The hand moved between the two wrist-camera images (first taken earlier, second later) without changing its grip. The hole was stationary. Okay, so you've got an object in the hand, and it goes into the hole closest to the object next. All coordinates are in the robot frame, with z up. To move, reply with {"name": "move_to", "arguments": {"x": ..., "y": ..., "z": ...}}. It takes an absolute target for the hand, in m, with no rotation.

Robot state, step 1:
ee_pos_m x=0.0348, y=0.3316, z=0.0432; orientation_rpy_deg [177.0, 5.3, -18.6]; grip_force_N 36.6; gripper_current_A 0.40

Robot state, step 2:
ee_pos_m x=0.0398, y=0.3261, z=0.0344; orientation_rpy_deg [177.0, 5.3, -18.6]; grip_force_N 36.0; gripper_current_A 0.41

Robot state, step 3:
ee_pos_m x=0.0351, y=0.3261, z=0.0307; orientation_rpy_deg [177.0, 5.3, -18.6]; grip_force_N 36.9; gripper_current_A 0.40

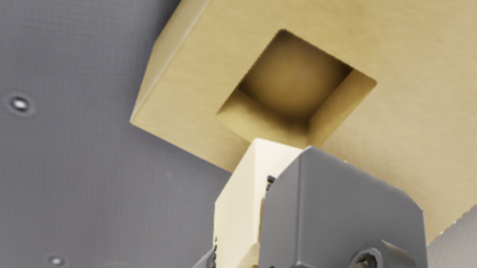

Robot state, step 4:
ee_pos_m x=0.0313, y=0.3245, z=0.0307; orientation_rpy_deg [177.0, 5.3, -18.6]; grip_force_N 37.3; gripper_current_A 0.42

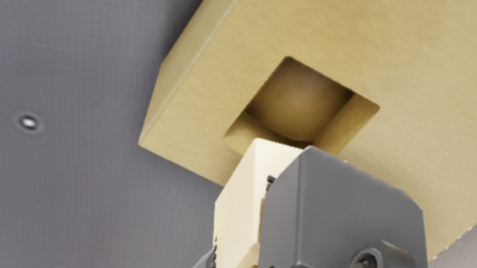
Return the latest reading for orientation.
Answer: [177.0, 5.3, -18.6]
